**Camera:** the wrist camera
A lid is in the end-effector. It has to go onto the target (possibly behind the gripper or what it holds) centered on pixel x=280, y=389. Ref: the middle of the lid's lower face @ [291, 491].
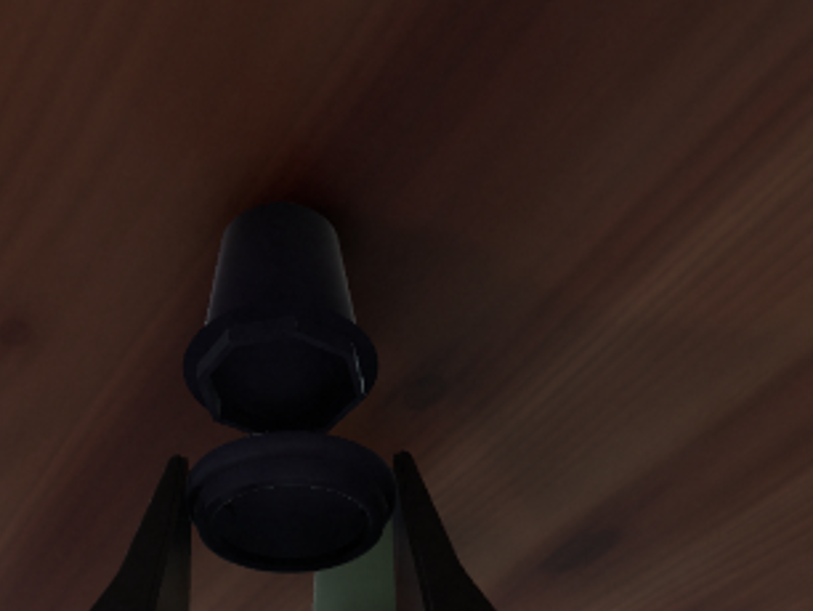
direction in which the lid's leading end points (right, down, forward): [-0.02, -0.73, 0.69]
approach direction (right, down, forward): [-0.03, -0.69, 0.72]
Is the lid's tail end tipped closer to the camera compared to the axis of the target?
no
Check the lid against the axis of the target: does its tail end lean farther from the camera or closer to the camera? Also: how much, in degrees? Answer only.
farther, 2.8°
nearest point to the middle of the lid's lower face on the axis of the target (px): [280, 474]
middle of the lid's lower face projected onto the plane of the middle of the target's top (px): [289, 407]
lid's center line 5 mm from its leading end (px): [291, 517]
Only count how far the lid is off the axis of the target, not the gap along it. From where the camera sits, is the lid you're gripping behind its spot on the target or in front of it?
Behind
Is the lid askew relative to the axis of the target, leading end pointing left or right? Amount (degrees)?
right, 0.6°
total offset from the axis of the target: 5.4 mm
